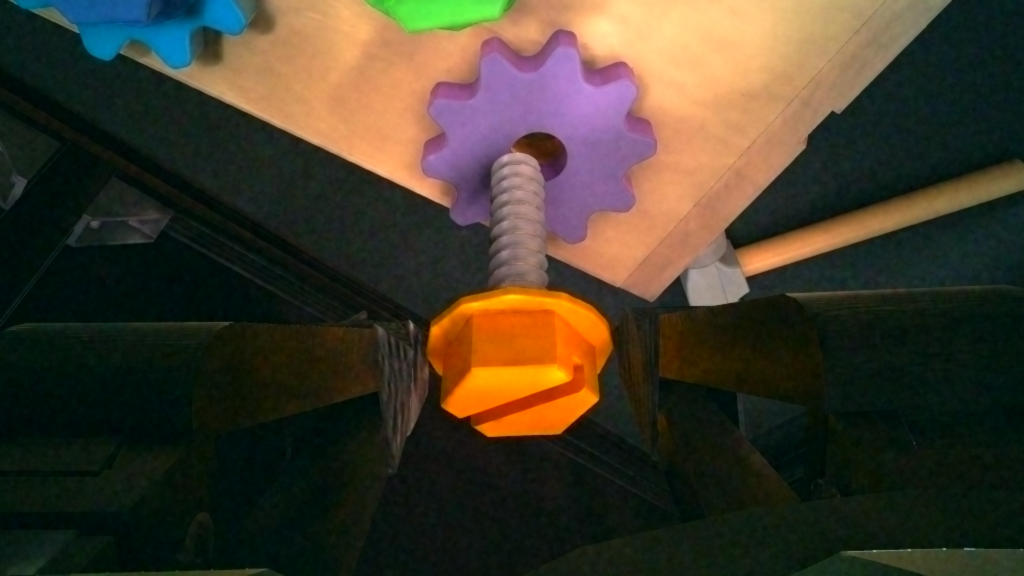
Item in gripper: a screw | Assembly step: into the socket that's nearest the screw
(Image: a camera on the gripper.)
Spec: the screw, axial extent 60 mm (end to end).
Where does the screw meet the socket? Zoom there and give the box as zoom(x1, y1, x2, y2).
zoom(420, 50, 640, 270)
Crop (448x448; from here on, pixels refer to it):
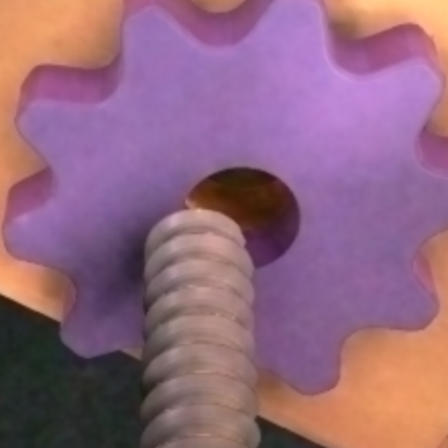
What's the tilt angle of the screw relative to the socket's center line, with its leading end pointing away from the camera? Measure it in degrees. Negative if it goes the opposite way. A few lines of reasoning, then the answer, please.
Leading end at [194, 242]
20 mm back along its center line: [195, 376]
If it were straight, that would be at [196, 350]
The difference has a component of 26.9 px further from the camera
At about 7.98 px/mm, that's 26.9 / 7.98 = 3.4 mm
Its tail end leans asin(3.4 / 20) = 10° that way, so its leading end points nearer to the camera
=> -10
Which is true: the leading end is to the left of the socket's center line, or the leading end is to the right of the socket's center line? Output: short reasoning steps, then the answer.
Leading end at [194, 242], socket at [240, 221]
Gap along the axis ≈ 4.3 mm
Pushed straight in, it lands at [194, 221]
Its miss has a component of 45.6 px to the left
Scale that way ≈ 8.9 px/mm
Offset = 45.6 / 8.9 = 5.1 mm
=> Left
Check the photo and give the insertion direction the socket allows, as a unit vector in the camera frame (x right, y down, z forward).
[0.00, -0.67, 0.75]
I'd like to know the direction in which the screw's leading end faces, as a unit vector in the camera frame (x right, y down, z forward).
[0.00, -0.78, 0.62]
